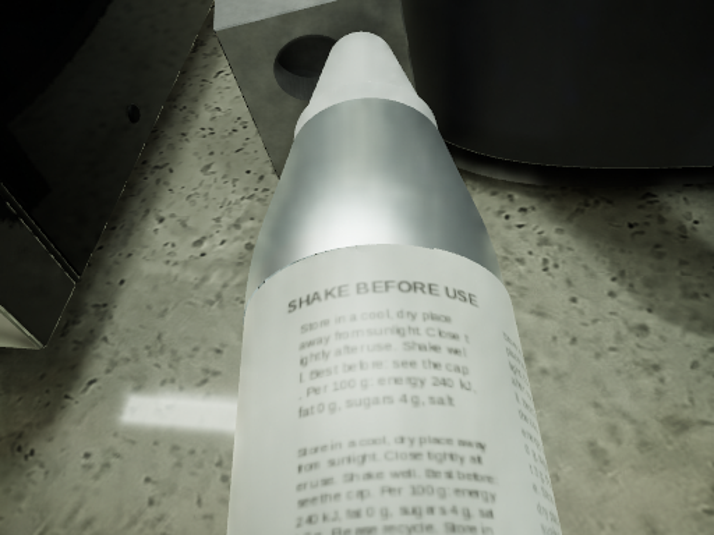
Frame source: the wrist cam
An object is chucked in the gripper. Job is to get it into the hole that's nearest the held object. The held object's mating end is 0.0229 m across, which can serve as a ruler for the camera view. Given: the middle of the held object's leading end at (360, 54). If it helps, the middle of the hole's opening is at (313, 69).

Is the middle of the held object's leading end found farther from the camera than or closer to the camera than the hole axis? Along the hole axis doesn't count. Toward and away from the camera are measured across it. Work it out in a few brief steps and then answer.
Leading end at (360, 54), hole at (313, 69)
Gap along the axis ≈ 5.8 mm
Pushed straight in, it lands at (358, 43)
Its miss has a component of 19.2 px closer to the camera
Scale that way ≈ 2.89 px/mm
Offset = 19.2 / 2.89 = 6.6 mm
=> Closer

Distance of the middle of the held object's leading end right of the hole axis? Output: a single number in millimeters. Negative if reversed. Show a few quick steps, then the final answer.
Leading end at (360, 54), hole at (313, 69)
Gap along the axis ≈ 5.8 mm
Pushed straight in, it lands at (358, 43)
Its miss has a component of 48.2 px right
Scale that way ≈ 3.35 px/mm
Offset = 48.2 / 3.35 = 14.4 mm
=> 14.4

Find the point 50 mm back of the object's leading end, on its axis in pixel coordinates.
(368, 176)

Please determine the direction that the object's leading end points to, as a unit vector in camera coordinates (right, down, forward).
[-0.03, -0.79, 0.61]

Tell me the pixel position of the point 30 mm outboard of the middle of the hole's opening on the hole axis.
(320, 134)

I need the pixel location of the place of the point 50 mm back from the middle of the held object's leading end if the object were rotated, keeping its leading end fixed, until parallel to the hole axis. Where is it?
(382, 175)

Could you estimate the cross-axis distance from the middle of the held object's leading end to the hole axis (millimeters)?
15.9 mm
